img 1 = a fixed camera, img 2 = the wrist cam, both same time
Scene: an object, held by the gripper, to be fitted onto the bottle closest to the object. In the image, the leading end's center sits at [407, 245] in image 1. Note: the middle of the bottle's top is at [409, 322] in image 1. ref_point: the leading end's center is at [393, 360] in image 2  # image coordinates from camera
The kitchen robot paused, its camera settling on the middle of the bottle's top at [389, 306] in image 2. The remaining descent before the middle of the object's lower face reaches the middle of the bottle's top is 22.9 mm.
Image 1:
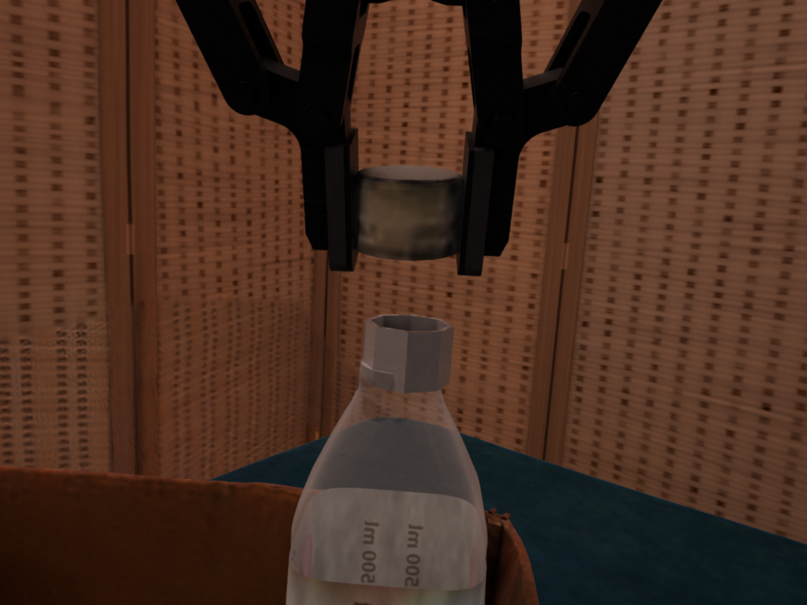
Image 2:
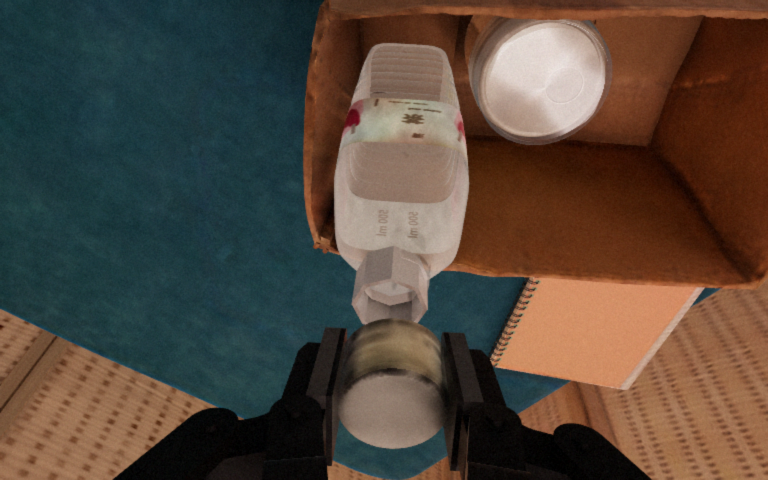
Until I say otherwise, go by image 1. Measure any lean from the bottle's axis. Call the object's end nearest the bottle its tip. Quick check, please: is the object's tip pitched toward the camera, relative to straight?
No
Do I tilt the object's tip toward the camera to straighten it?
Yes.
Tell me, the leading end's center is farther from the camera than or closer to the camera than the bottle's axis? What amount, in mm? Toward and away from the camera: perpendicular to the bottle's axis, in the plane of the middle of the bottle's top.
0.6 mm farther
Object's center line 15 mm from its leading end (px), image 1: [408, 194]
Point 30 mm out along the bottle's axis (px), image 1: [415, 221]
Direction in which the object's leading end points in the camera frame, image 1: [-0.03, 0.94, 0.34]
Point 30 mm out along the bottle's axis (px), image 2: [385, 377]
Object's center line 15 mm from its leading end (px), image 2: [393, 395]
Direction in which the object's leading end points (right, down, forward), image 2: [0.02, -0.46, 0.89]
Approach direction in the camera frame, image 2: [0.05, -0.60, 0.80]
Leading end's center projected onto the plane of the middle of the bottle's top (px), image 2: [395, 308]
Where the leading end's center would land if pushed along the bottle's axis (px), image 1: [402, 321]
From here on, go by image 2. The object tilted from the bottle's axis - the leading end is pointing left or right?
Left
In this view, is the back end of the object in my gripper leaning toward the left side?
No
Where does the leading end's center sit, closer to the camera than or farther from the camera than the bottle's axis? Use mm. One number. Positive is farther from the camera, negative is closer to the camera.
0.5
